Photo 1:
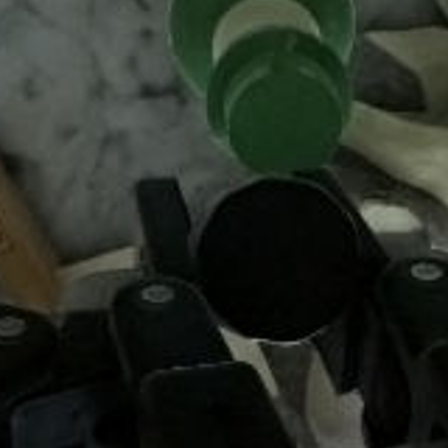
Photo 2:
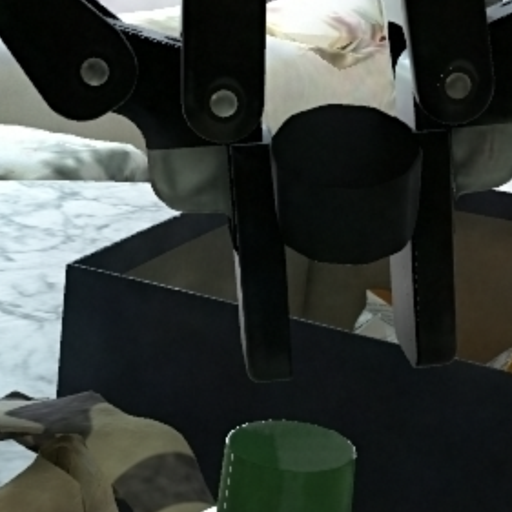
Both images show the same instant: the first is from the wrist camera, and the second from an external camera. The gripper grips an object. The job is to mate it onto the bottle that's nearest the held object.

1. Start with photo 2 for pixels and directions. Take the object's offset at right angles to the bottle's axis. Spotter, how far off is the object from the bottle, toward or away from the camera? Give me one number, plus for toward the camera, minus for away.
-10.0 mm

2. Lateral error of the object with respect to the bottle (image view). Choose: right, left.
Right

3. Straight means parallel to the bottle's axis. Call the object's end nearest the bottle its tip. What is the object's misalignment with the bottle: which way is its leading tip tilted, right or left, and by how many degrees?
Right, 4 degrees

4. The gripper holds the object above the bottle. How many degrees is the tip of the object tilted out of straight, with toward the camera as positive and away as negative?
-25°

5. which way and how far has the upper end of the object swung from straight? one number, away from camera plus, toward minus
-25°
